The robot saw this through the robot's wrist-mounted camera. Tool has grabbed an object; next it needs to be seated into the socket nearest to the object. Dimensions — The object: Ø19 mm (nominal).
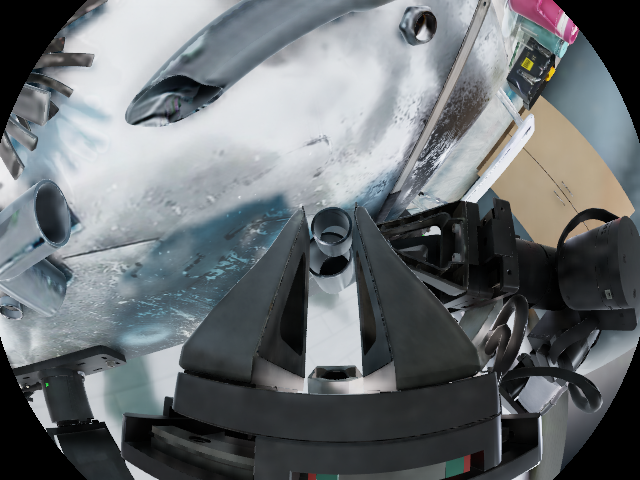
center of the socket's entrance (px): [327, 254]
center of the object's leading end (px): [334, 240]
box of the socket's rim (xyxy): [306, 234, 349, 275]
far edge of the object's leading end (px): [330, 224]
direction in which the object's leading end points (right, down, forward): [0.13, 0.27, 0.95]
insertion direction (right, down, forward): [0.13, 0.39, 0.91]
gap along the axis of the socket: 3.4 mm
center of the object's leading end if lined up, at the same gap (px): [327, 252]
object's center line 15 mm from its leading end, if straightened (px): [332, 228]
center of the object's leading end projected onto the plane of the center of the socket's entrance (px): [335, 242]

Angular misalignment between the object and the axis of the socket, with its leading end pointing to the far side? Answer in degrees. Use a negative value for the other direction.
+7

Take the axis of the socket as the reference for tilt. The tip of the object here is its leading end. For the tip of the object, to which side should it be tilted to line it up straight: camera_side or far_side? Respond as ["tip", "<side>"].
["tip", "camera_side"]

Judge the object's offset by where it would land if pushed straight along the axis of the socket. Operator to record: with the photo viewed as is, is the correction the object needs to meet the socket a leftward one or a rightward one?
Leftward

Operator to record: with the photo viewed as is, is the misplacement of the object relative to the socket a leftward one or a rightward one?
Rightward

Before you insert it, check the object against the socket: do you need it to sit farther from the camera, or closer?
Closer

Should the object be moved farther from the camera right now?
No
